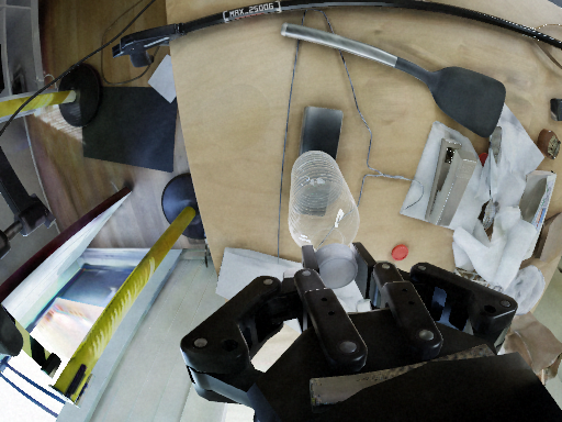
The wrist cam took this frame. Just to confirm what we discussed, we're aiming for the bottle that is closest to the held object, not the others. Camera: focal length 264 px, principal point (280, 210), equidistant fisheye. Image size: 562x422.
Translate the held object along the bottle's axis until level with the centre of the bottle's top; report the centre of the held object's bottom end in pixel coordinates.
(328, 235)
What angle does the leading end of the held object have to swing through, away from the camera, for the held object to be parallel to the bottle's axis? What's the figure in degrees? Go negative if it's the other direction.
2
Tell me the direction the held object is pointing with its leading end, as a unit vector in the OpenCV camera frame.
[-0.01, -0.45, 0.89]
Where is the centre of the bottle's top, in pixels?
(327, 244)
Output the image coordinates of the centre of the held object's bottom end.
(332, 261)
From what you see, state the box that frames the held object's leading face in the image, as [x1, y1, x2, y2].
[310, 243, 354, 278]
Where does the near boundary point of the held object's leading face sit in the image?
(330, 243)
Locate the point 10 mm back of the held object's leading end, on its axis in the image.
(335, 271)
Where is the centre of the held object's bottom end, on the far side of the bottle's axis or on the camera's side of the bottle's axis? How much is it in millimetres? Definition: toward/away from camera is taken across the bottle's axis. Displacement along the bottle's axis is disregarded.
camera's side, 7.1 mm
